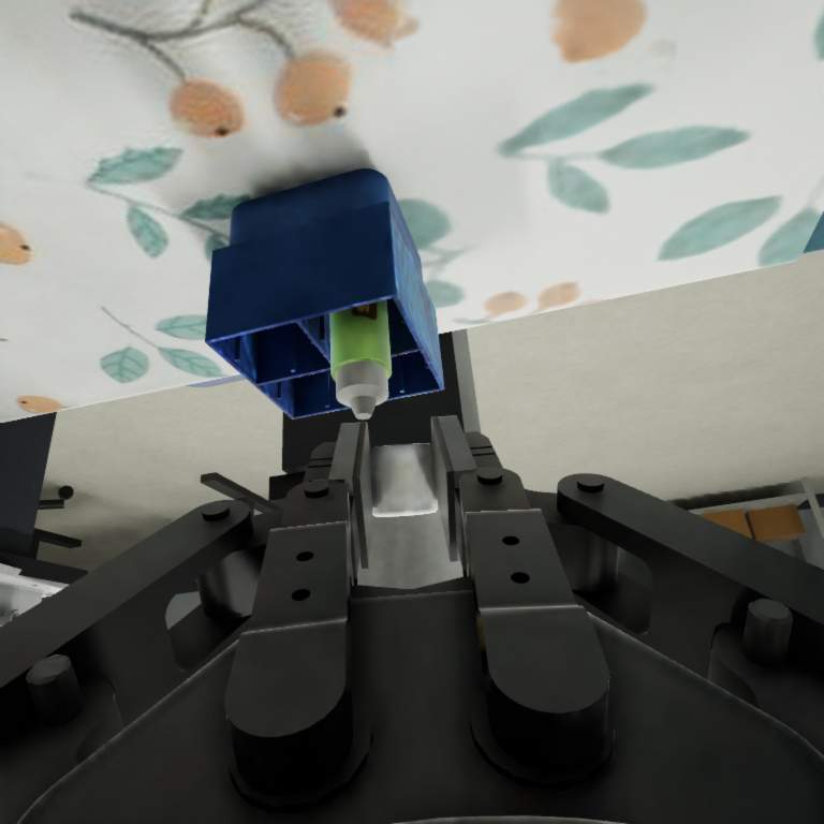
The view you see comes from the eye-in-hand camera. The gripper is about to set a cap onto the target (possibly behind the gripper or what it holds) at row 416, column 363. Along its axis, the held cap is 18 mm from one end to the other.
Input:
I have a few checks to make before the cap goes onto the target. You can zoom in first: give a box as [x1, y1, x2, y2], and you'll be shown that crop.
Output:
[320, 360, 490, 530]
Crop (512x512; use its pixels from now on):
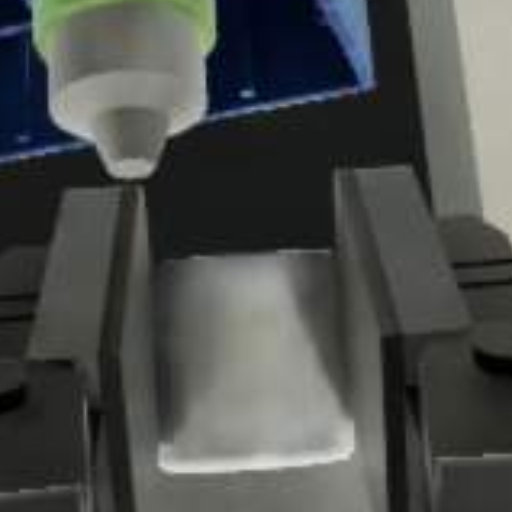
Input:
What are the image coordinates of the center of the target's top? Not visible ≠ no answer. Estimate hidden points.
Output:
(131, 168)
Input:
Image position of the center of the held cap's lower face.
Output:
(242, 259)
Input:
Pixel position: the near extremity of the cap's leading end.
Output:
(245, 252)
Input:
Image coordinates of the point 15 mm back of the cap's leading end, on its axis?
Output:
(253, 426)
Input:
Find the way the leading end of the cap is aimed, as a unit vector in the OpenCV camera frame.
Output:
[-0.07, -0.99, 0.12]
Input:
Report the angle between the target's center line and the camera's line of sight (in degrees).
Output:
65°
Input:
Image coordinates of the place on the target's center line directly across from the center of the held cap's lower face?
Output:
(136, 276)
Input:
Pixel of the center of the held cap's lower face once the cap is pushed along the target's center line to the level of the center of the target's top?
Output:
(234, 151)
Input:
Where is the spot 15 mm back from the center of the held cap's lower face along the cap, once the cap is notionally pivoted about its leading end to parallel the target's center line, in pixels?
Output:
(254, 419)
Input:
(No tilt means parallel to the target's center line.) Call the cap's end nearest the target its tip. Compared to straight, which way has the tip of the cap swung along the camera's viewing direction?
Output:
Toward the camera
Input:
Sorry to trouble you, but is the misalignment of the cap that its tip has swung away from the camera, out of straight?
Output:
No
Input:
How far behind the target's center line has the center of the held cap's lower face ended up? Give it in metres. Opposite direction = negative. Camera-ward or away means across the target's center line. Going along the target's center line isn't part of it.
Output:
-0.0024
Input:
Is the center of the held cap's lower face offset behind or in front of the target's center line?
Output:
in front
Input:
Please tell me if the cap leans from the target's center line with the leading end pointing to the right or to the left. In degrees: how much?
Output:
0°
